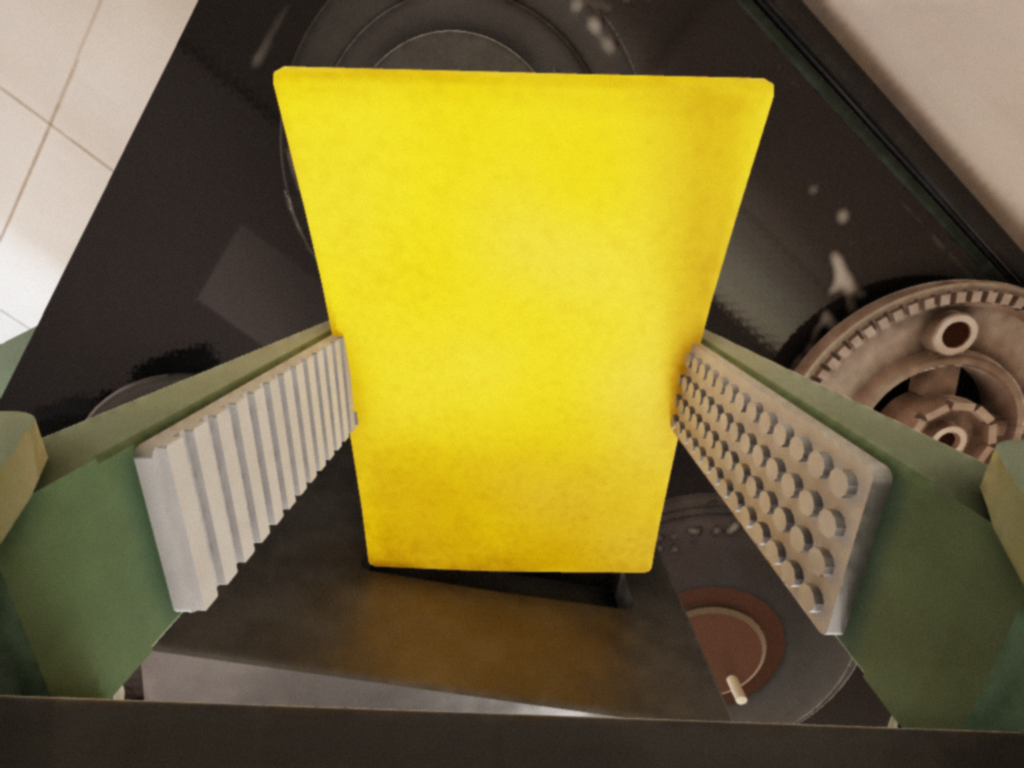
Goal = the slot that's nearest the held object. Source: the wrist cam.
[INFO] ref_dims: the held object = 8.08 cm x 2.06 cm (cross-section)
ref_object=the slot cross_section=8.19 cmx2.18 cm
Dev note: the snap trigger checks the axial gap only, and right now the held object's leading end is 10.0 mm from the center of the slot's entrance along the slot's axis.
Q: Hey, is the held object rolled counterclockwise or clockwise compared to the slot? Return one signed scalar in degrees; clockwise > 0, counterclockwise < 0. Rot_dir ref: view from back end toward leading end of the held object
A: -1.3
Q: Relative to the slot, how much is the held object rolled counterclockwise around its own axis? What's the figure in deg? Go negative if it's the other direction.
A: 1.3
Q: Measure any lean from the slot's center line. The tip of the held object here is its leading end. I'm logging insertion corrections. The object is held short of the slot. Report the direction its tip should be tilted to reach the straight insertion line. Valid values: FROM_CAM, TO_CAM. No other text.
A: TO_CAM
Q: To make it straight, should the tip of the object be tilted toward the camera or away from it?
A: The tip should be tilted 12.9° toward the camera.
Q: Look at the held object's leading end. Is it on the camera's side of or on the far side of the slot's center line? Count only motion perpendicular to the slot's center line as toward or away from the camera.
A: Camera's side
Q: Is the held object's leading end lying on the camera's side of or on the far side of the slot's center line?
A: Camera's side
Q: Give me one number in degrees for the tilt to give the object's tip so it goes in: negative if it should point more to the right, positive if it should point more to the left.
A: +7.0°
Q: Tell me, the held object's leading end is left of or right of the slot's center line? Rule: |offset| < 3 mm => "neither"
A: neither
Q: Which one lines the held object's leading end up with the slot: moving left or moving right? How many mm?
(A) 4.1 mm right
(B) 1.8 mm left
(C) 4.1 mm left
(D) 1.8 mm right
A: B
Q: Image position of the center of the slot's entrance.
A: [500, 566]
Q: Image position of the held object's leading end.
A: [510, 545]
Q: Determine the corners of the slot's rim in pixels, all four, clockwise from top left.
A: [379, 524], [621, 562], [636, 612], [357, 570]
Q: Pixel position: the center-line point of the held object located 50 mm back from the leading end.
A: [514, 405]
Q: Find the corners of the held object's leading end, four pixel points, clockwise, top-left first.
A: [384, 517], [636, 523], [652, 577], [367, 570]
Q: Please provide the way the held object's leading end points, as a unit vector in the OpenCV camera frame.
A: [-0.02, 0.86, 0.50]
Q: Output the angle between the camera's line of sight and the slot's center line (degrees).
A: 50.9 deg
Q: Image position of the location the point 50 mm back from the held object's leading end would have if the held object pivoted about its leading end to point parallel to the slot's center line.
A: [542, 390]
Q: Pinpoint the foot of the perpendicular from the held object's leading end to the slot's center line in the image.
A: [505, 539]
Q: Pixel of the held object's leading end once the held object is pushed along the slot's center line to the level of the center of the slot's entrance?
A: [504, 572]
